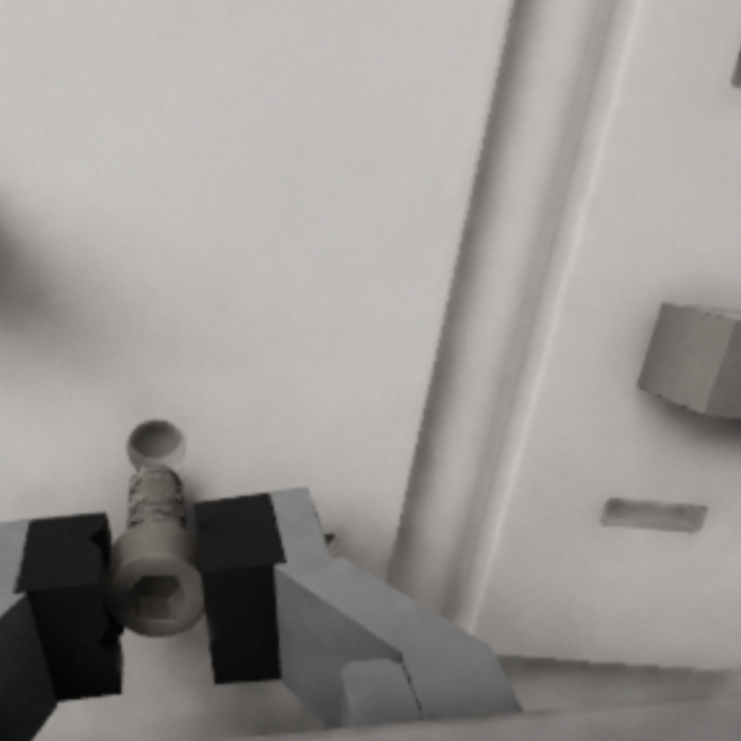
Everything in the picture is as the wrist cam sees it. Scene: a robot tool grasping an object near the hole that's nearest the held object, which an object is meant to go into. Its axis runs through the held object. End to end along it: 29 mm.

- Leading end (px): (155, 486)
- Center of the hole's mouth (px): (156, 449)
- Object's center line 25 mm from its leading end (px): (157, 581)
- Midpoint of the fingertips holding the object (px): (156, 541)
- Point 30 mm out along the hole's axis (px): (163, 525)
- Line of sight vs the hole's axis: 18°
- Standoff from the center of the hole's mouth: 3 mm
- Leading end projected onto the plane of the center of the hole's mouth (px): (155, 480)

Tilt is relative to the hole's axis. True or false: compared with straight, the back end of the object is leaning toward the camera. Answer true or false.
false

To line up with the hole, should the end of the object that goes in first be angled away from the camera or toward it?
away

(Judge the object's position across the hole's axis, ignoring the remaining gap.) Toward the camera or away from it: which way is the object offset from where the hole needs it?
Away

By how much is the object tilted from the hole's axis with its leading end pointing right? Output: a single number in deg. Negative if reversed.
2
